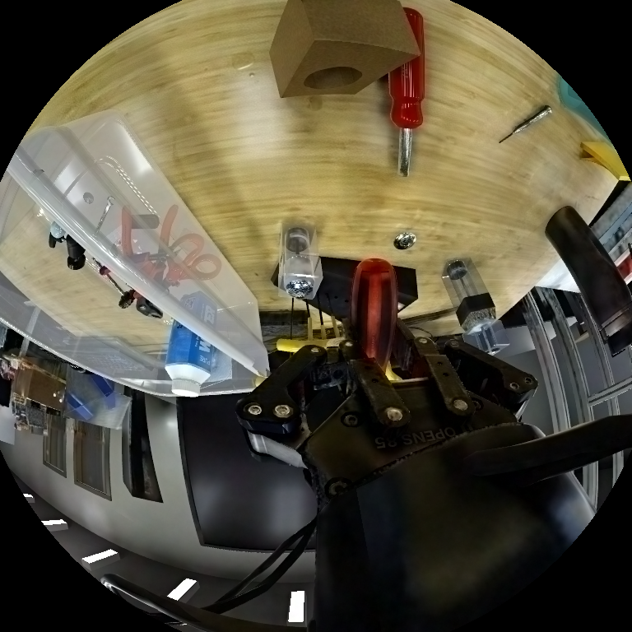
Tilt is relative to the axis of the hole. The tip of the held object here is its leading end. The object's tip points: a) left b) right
b

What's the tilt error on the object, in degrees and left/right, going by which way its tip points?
6° right

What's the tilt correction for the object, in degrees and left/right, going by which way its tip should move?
6° left

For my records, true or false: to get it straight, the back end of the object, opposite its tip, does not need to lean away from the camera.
False

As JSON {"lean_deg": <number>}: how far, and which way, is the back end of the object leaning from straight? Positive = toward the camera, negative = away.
{"lean_deg": 9}

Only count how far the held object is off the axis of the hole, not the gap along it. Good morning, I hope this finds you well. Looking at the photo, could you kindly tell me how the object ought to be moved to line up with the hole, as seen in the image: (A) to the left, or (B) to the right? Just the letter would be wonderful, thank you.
A
